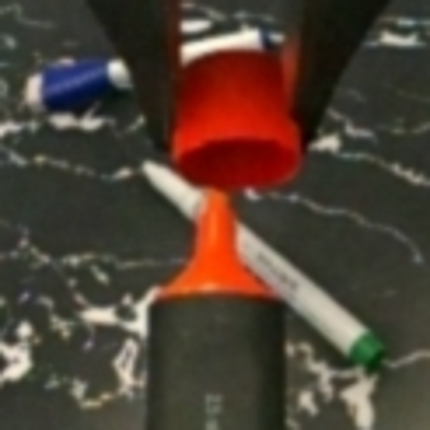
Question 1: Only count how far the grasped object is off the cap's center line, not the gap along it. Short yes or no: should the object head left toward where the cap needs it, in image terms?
No
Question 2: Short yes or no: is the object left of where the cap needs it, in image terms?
Yes
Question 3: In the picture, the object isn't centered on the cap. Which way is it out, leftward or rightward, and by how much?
Leftward, 4.2 mm
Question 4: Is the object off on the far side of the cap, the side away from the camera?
Yes
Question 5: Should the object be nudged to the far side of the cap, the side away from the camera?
No
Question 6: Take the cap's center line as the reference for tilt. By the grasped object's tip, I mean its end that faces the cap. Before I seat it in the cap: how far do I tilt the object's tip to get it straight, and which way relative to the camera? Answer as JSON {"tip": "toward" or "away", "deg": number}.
{"tip": "away", "deg": 10}
